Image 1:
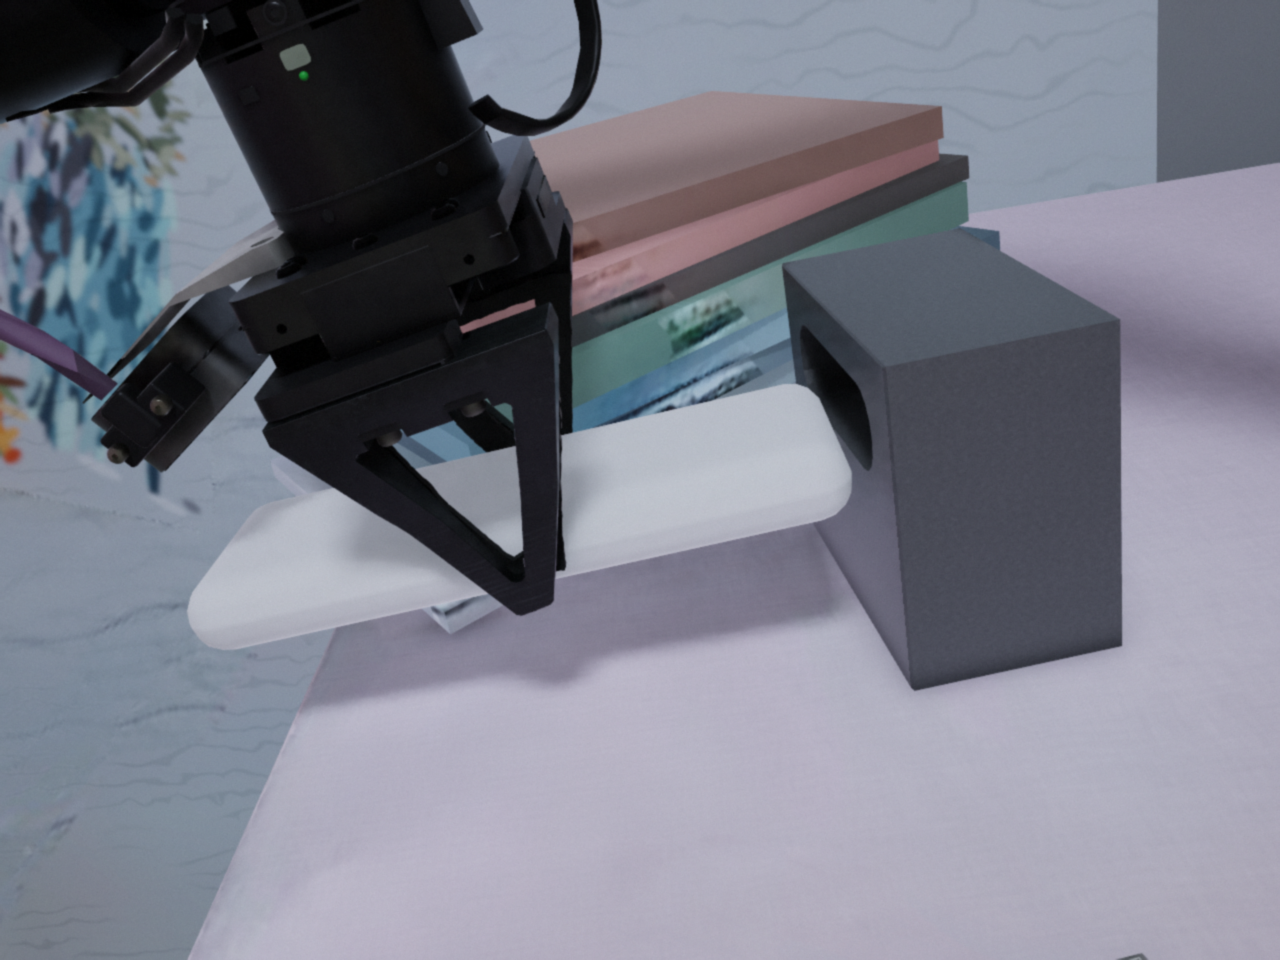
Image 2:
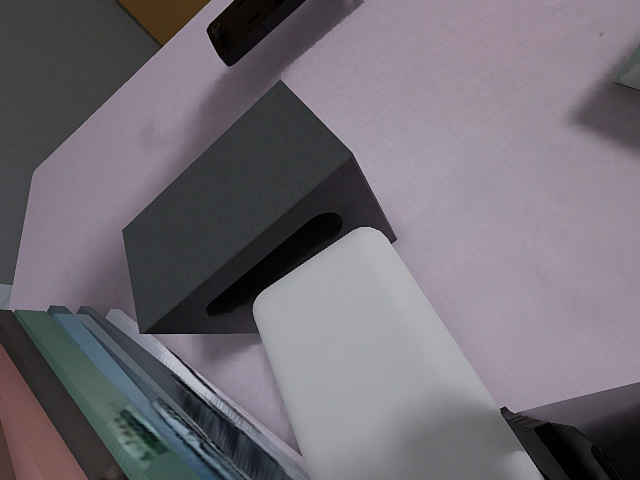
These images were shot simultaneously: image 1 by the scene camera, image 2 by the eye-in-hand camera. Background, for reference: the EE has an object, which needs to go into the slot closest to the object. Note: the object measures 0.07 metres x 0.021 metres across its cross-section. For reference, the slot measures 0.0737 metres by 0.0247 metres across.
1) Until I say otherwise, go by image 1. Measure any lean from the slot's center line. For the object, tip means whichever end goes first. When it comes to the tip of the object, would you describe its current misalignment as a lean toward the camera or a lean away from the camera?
Toward

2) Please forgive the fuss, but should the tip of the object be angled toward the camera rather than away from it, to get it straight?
No

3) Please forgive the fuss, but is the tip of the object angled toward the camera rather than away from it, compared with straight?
Yes

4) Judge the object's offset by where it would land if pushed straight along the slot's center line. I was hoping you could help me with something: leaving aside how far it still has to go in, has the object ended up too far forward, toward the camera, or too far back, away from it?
forward

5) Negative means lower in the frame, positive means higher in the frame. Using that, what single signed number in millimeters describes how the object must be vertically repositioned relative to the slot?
+12.8 mm

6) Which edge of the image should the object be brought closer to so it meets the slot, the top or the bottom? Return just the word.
top
